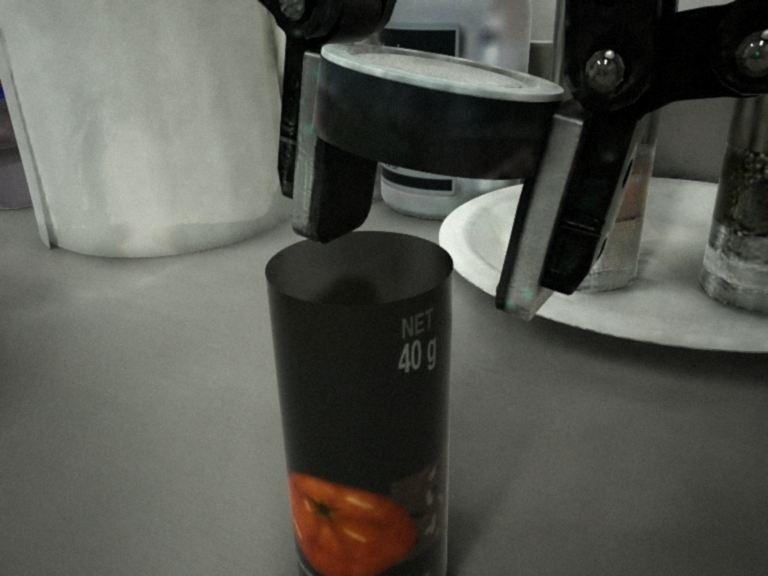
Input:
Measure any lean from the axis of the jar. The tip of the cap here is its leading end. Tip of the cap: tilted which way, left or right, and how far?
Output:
10° to the left
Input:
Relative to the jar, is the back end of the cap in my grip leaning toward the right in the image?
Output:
Yes
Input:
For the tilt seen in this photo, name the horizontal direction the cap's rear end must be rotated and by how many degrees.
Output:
Left, 10°
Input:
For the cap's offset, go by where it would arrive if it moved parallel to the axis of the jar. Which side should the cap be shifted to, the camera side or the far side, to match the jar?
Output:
The far side, 16.7 mm.
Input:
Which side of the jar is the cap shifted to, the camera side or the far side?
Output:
The camera side, 16.7 mm.
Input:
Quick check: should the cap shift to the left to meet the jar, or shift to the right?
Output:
It should shift to the left.
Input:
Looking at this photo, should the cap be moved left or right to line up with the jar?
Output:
It should be moved left.
